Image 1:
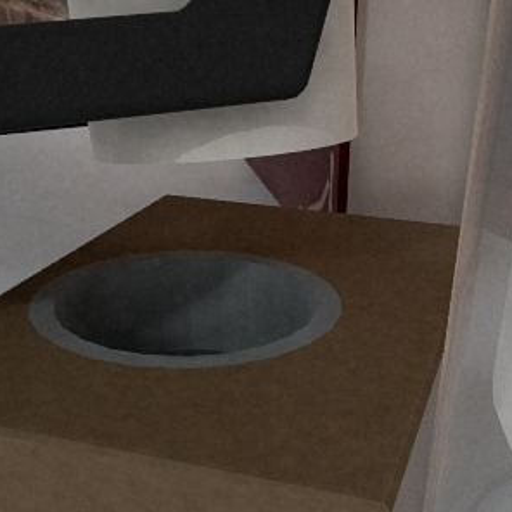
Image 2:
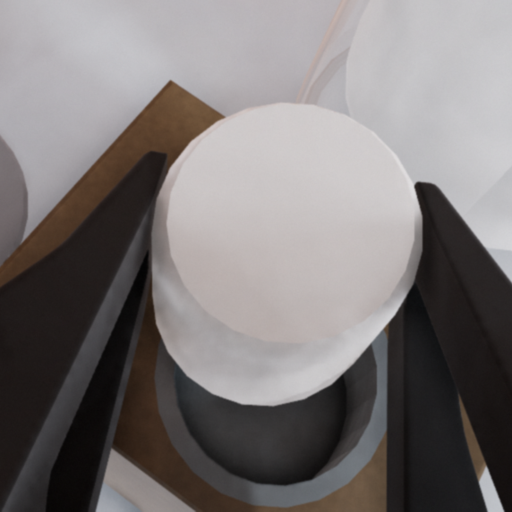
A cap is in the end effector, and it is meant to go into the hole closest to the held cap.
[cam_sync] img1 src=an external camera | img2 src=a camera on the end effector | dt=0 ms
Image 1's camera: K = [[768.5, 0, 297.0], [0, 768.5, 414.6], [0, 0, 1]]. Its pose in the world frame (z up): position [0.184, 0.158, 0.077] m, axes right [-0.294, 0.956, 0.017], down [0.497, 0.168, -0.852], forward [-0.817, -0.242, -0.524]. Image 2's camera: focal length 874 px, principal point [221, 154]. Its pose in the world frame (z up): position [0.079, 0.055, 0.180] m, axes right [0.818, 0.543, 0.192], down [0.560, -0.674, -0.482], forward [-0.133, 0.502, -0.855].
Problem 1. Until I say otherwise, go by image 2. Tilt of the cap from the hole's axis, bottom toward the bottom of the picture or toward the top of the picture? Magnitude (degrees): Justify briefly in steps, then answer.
Bottom at [266, 286]
20 mm back along its center line: [282, 243]
If it were straight, that would be at [300, 236]
The difference has a component of 8.0 px toward the bottom of the picture
At about 6.58 px/mm, that's 8.0 / 6.58 = 1.2 mm
Its upper end leans asin(1.2 / 20) = 3° that way, so its bottom points toward the top of the picture
Answer: 3° up

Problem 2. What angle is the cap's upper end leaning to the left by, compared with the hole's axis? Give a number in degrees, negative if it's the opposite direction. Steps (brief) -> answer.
Bottom at [266, 286]
20 mm back along its center line: [282, 243]
If it were straight, that would be at [300, 236]
The difference has a component of 18.3 px to the left
At about 6.96 px/mm, that's 18.3 / 6.96 = 2.6 mm
Its upper end leans asin(2.6 / 20) = 7° that way, so its bottom points to the right
Answer: 7

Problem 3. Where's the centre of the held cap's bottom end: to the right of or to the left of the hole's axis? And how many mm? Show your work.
Bottom at [266, 286], hole at [277, 371]
Gap along the axis ≈ 20.3 mm
Pushed straight in, it lands at [240, 326]
Its miss has a component of 36.8 px to the left
Scale that way ≈ 5.49 px/mm
Offset = 36.8 / 5.49 = 6.7 mm
Answer: 6.7 mm left

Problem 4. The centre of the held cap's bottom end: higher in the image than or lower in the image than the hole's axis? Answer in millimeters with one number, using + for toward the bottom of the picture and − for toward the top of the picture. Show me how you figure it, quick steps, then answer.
Bottom at [266, 286], hole at [277, 371]
Gap along the axis ≈ 20.3 mm
Pushed straight in, it lands at [240, 326]
Its miss has a component of 43.0 px toward the top of the picture
Scale that way ≈ 5.5 px/mm
Offset = 43.0 / 5.5 = 7.8 mm
Answer: -7.8
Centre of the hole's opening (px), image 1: [187, 299]
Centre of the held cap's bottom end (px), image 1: [225, 144]
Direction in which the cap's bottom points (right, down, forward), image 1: [0.08, 0.90, 0.43]
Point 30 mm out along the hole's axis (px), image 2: [328, 316]
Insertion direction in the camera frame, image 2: [-0.19, 0.48, 0.85]
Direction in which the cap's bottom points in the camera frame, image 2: [-0.06, 0.44, 0.90]
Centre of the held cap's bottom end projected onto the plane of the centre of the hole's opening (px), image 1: [229, 278]

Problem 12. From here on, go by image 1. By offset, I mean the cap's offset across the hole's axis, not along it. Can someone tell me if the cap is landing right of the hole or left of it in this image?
It's landing right of it.
